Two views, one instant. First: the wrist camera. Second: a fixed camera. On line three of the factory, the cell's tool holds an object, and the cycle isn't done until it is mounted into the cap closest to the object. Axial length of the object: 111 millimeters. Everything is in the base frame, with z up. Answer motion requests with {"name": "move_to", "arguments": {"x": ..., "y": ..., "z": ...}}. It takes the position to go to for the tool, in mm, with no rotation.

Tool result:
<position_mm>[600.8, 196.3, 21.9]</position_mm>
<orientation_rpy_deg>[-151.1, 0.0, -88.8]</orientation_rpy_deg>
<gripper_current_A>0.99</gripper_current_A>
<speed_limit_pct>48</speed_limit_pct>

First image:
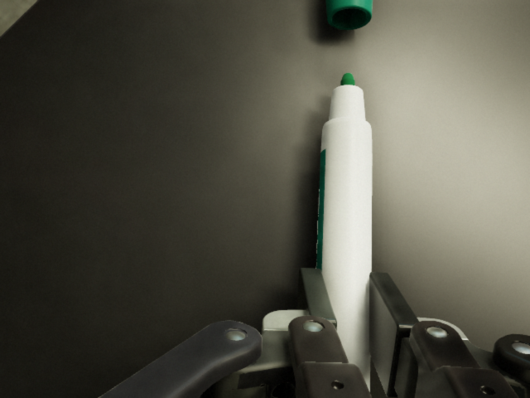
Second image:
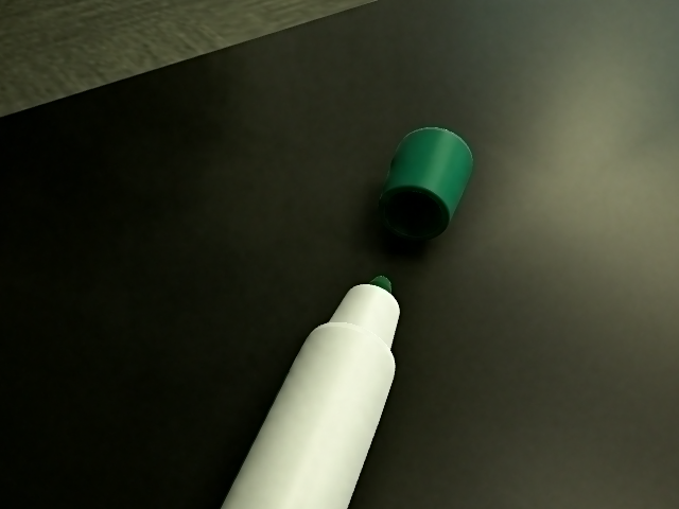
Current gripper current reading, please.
0.99 A
